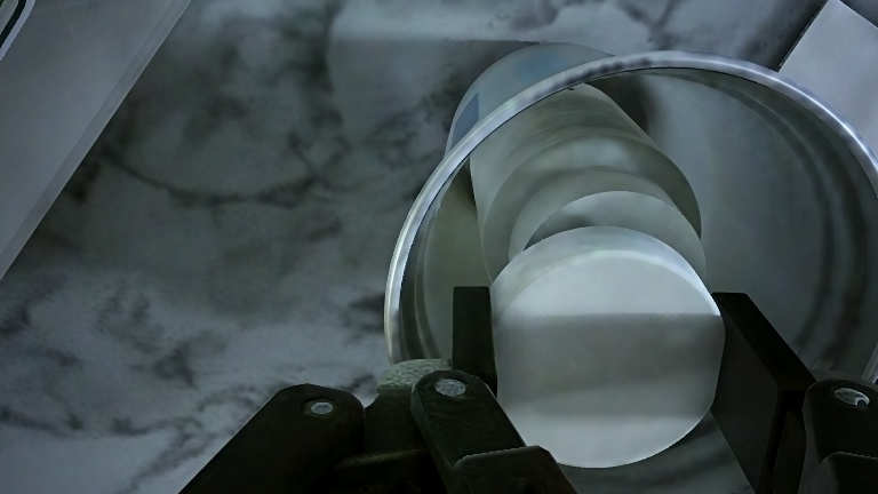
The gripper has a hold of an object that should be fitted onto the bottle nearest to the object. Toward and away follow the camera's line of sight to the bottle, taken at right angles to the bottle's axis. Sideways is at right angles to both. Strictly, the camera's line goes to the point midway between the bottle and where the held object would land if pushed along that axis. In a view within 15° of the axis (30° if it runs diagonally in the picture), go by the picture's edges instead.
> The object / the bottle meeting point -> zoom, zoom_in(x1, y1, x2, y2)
zoom_in(370, 34, 830, 494)
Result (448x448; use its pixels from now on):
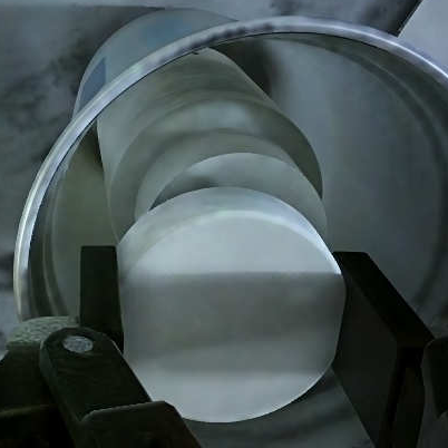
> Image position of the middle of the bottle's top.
[234, 241]
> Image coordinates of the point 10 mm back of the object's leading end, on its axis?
[225, 316]
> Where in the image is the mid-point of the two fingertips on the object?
[215, 287]
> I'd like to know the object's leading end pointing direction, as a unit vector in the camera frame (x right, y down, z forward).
[0.00, -0.37, 0.93]
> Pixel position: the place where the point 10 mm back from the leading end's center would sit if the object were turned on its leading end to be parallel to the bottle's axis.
[225, 316]
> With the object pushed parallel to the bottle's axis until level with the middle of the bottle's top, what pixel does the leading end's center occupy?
[205, 264]
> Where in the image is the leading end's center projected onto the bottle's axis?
[247, 267]
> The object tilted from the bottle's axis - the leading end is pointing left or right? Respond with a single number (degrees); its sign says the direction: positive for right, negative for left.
0
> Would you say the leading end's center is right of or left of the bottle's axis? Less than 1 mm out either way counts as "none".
left
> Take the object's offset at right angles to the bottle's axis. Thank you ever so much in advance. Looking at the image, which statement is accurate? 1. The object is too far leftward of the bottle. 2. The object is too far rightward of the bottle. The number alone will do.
1
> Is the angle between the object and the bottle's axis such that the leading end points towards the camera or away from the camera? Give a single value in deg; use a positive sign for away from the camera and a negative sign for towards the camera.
0
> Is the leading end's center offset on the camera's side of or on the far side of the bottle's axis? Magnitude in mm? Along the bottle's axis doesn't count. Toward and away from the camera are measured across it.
far side, 3 mm
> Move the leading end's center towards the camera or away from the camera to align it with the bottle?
towards
